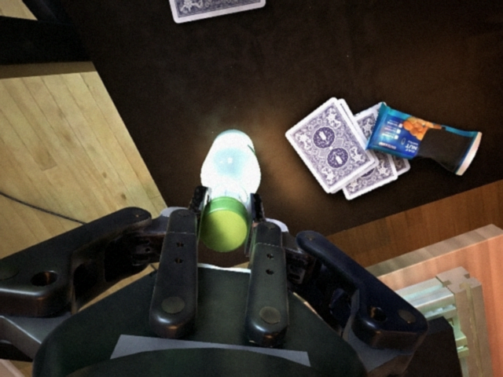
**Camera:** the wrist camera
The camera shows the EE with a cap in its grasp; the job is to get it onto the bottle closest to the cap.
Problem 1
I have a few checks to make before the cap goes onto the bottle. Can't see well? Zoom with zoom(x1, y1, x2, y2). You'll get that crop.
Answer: zoom(160, 170, 260, 270)
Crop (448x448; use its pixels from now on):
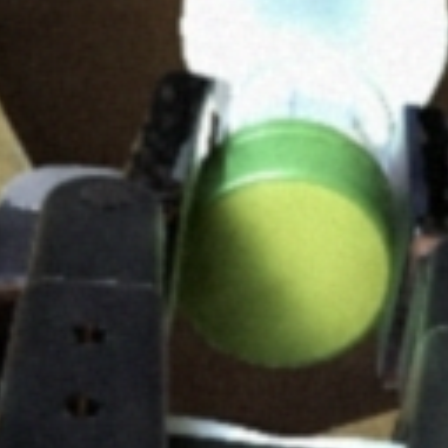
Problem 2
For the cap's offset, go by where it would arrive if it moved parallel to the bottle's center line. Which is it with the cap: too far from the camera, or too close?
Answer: Too far from the camera, 1.7 mm.
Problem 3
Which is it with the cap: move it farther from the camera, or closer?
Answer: Move it closer to the camera, 1.7 mm.
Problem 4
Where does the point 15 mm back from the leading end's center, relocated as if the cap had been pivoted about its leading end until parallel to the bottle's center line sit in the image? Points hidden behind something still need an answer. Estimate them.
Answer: (284, 271)
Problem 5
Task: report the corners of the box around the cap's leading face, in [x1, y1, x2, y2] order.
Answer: [184, 117, 394, 305]
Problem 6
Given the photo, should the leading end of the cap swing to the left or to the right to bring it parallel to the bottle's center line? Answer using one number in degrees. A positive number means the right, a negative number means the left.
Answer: 0
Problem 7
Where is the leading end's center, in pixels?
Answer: (289, 214)
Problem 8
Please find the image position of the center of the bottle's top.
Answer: (303, 194)
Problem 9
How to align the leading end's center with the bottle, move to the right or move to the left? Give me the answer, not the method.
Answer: right
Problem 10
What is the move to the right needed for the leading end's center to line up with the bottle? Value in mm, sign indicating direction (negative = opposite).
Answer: 1.6
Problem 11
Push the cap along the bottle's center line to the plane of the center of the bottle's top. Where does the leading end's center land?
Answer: (290, 204)
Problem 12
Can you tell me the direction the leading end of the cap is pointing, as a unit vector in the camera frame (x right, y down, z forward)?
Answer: [-0.05, -0.35, 0.93]
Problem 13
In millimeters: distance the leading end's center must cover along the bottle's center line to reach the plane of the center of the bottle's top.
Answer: 2.8 mm
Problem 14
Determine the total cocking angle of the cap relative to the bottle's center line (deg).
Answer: 1°
